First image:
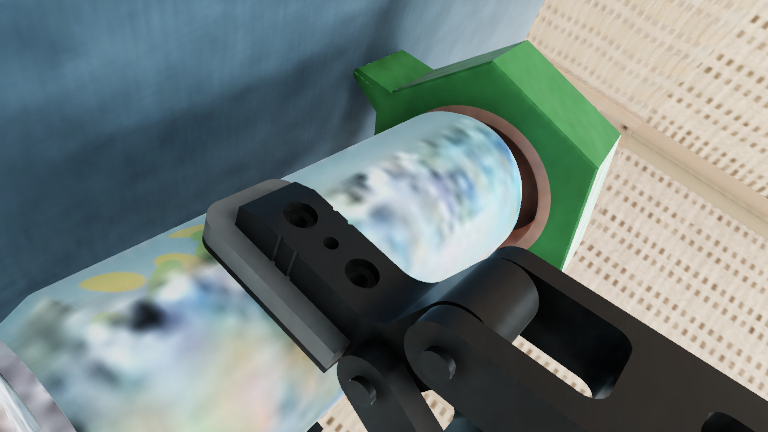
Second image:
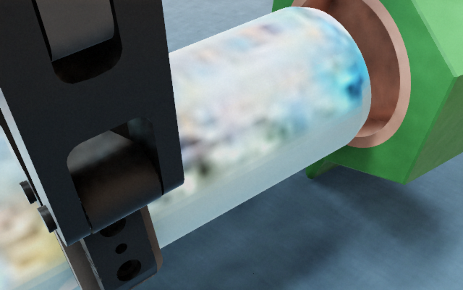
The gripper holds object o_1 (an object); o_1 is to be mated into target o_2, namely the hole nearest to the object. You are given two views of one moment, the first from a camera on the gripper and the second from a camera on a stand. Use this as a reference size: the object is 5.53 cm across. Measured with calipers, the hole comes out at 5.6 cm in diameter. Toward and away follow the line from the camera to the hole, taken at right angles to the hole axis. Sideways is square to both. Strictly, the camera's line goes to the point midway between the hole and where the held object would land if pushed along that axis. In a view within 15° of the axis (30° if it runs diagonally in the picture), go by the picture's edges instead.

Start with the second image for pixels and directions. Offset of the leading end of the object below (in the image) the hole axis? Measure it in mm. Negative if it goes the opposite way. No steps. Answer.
0.2

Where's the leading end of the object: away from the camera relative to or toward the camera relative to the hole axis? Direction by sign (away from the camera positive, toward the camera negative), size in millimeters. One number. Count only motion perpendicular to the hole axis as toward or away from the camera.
5.4

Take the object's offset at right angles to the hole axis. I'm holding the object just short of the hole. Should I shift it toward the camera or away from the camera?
I should shift it toward the camera.

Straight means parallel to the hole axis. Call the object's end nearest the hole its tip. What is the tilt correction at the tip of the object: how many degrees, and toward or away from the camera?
3° away from the camera

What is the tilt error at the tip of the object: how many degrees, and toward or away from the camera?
3° toward the camera

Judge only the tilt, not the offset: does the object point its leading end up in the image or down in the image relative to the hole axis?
up

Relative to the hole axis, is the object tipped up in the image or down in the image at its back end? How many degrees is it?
4 degrees down
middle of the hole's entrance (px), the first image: (465, 188)
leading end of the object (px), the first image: (457, 180)
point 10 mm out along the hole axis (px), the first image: (453, 199)
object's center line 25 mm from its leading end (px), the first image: (421, 205)
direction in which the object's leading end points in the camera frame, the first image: [0.59, -0.38, 0.71]
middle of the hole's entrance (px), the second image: (339, 66)
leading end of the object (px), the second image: (322, 73)
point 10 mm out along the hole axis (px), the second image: (319, 73)
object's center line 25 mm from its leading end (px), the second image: (269, 98)
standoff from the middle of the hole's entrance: 4.8 mm
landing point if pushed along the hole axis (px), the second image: (331, 70)
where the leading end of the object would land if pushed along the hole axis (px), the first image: (463, 175)
